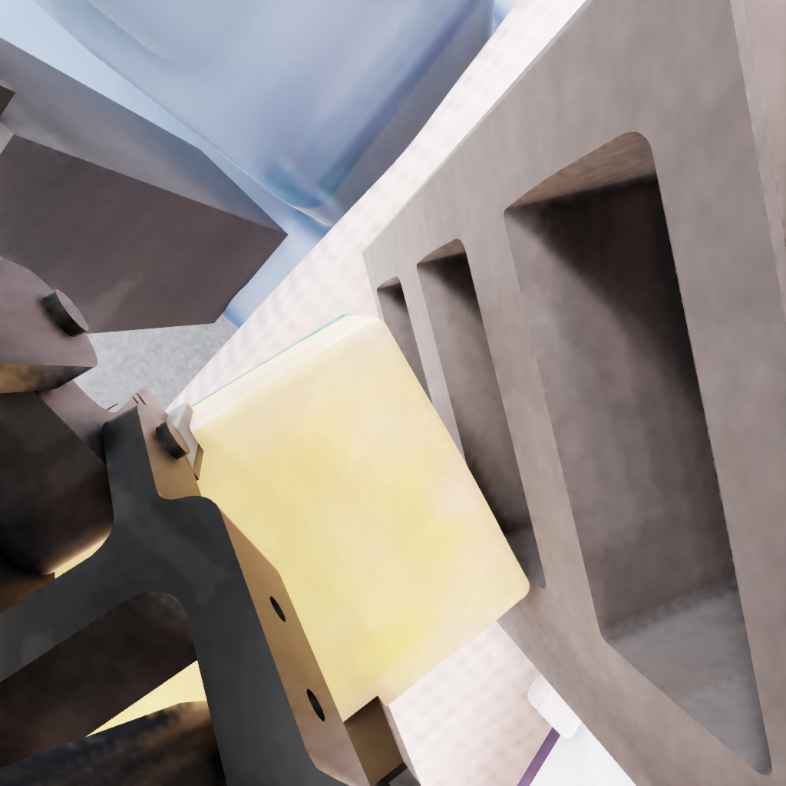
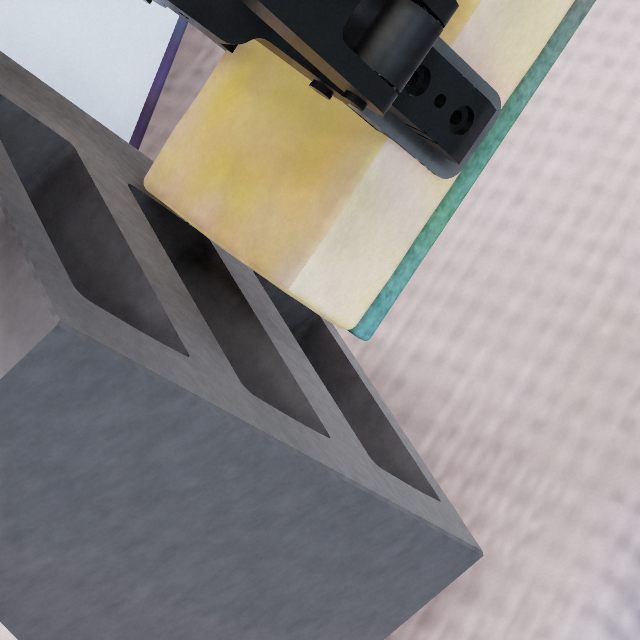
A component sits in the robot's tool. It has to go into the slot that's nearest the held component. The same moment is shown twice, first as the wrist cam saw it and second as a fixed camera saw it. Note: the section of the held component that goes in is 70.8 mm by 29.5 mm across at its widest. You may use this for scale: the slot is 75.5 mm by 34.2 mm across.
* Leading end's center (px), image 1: (441, 446)
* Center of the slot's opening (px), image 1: (476, 413)
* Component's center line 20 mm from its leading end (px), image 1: (366, 497)
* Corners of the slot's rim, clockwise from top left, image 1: (415, 262), (461, 233), (549, 595), (486, 540)
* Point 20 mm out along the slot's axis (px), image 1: (393, 438)
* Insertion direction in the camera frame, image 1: [0.94, -0.28, 0.19]
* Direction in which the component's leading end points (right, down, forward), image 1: [0.82, -0.53, 0.20]
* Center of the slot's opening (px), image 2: (225, 305)
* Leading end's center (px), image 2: (245, 261)
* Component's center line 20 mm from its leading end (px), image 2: (292, 190)
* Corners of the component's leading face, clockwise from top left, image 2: (134, 183), (214, 233), (367, 346), (283, 296)
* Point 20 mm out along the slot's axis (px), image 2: (286, 248)
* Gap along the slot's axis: 10.4 mm
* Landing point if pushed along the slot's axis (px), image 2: (213, 290)
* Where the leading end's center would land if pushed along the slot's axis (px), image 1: (483, 433)

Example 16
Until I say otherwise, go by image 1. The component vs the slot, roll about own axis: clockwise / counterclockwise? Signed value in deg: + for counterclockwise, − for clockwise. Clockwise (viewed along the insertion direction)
-6

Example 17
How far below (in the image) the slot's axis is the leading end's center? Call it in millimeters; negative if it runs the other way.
4.8

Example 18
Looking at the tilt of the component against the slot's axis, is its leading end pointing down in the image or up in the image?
Up

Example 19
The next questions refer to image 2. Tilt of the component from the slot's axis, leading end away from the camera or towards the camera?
Towards

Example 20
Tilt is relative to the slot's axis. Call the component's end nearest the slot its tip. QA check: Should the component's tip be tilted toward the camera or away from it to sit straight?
The tip should be tilted 9° away from the camera.
